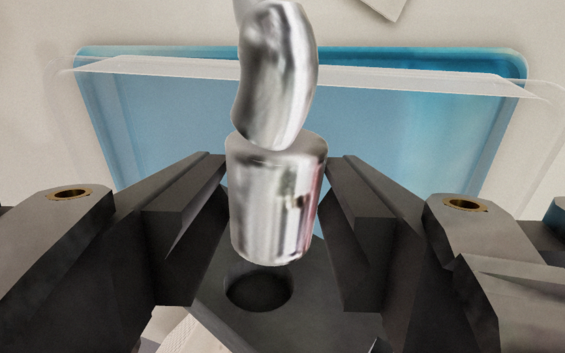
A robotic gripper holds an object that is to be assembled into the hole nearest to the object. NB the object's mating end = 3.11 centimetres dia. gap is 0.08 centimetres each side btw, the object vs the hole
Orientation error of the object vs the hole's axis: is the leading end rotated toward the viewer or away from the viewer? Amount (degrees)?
away, 0.5 degrees
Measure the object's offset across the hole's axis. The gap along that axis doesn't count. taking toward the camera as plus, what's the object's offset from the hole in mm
+5.5 mm
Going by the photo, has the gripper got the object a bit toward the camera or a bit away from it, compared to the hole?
A bit toward the camera, 5.5 mm.
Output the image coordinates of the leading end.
[270, 237]
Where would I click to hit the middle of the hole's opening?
[259, 282]
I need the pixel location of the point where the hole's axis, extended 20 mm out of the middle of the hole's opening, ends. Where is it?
[260, 250]
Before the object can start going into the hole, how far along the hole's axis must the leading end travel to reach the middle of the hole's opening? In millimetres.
32.3 mm
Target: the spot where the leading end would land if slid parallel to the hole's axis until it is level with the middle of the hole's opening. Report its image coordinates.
[267, 291]
